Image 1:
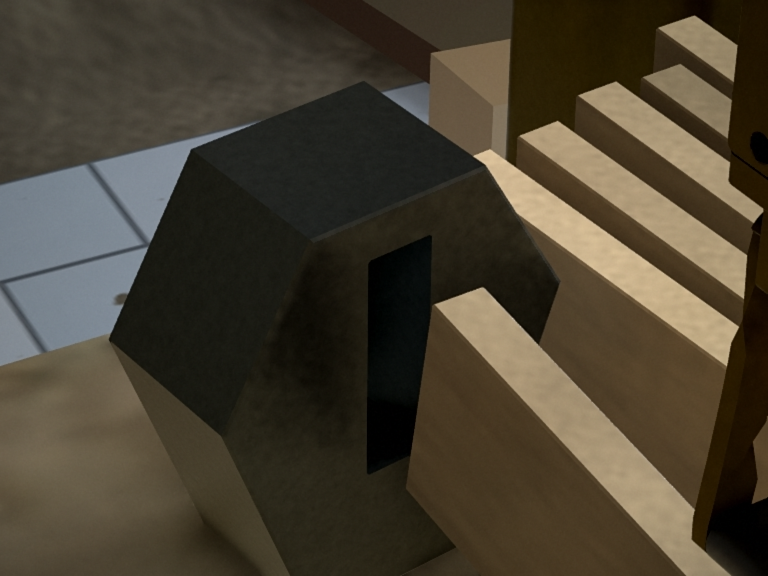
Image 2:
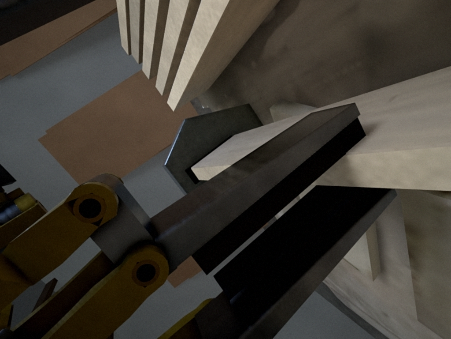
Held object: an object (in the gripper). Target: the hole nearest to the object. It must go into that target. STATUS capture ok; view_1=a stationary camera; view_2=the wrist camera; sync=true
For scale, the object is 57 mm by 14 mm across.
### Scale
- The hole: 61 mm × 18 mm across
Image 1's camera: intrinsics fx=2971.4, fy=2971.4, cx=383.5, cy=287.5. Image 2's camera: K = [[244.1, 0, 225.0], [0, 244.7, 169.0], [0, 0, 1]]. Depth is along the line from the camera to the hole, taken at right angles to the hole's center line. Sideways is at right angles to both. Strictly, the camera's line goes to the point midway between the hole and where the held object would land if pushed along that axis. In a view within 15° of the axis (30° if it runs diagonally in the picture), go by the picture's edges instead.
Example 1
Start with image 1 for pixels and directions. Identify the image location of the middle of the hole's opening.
(398, 357)

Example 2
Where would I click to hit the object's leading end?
(442, 389)

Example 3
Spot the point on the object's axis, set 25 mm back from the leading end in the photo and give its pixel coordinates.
(505, 458)

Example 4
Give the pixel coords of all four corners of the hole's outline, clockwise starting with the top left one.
(368, 261), (432, 233), (427, 447), (366, 476)

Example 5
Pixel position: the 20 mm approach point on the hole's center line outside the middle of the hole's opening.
(453, 400)

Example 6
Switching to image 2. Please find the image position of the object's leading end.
(217, 156)

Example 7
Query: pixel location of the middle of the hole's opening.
(213, 159)

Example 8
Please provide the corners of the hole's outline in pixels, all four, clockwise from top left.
(184, 170), (231, 134), (241, 149), (195, 184)

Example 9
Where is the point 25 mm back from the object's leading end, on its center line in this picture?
(229, 154)

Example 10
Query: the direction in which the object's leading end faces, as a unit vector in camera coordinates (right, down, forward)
[-0.44, 0.02, 0.90]

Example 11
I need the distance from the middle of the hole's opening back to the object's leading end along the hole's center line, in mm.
14.4

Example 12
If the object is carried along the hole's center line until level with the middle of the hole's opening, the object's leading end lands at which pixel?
(213, 157)

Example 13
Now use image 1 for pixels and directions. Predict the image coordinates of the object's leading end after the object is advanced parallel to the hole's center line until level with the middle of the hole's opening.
(403, 358)

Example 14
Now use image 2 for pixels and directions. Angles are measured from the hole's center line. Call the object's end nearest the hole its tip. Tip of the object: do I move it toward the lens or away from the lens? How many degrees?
Away from the lens, 9°

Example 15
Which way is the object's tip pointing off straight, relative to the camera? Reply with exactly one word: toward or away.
toward

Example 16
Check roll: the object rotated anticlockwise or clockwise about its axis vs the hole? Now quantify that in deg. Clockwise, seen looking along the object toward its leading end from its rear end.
1 degree clockwise

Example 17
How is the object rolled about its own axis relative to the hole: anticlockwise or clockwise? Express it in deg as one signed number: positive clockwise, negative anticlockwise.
+1
